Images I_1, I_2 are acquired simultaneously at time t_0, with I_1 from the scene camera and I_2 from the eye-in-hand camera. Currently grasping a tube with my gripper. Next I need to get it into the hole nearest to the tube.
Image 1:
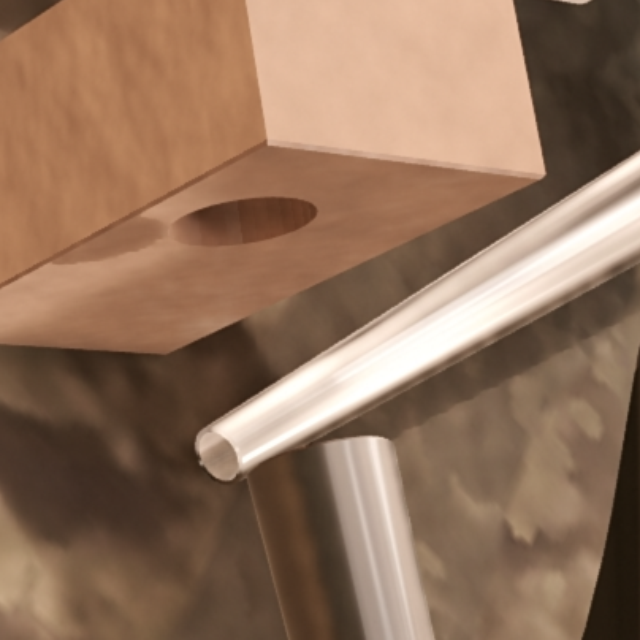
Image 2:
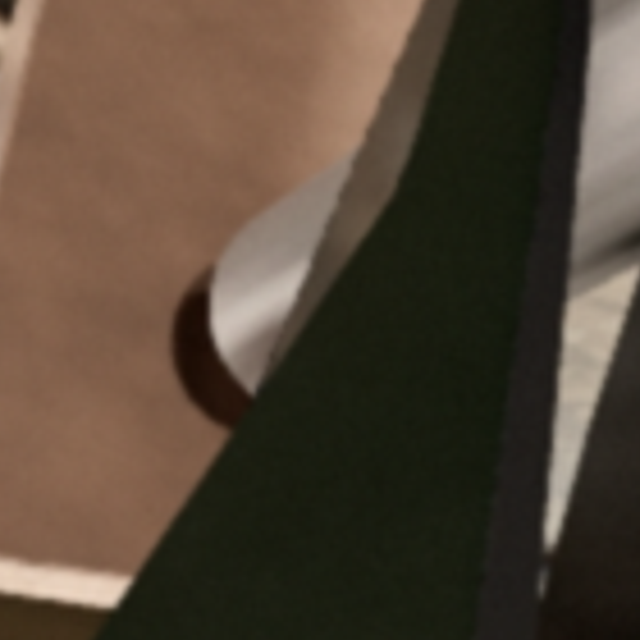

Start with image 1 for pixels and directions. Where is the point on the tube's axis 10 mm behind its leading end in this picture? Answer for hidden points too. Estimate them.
(336, 529)
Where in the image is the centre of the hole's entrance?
(242, 222)
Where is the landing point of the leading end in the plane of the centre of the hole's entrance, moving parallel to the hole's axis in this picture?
(281, 216)
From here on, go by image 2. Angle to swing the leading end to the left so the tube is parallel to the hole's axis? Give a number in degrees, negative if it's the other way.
3
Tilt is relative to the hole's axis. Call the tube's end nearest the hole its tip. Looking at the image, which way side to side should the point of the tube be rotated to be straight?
Left
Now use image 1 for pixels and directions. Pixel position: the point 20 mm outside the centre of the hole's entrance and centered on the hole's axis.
(263, 357)
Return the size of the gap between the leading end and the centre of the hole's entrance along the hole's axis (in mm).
35
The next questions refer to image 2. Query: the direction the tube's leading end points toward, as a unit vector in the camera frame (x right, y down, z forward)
[-0.34, 0.30, 0.89]
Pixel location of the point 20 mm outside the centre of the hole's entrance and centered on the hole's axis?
(316, 307)
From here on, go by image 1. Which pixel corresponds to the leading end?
(319, 458)
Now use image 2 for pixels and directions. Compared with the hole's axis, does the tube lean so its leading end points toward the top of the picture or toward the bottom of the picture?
up
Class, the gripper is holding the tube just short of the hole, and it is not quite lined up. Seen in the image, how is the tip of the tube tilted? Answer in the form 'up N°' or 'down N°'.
up 3°
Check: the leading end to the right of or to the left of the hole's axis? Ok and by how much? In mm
5 mm left
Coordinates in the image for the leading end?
(316, 307)
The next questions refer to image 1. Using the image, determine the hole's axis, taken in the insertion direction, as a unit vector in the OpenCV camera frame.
[-0.13, -0.94, 0.31]
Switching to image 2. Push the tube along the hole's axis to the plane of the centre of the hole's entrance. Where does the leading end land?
(224, 368)
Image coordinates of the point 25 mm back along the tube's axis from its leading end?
(388, 263)
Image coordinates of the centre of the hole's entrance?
(265, 341)
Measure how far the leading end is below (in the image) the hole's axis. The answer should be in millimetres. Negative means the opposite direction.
3
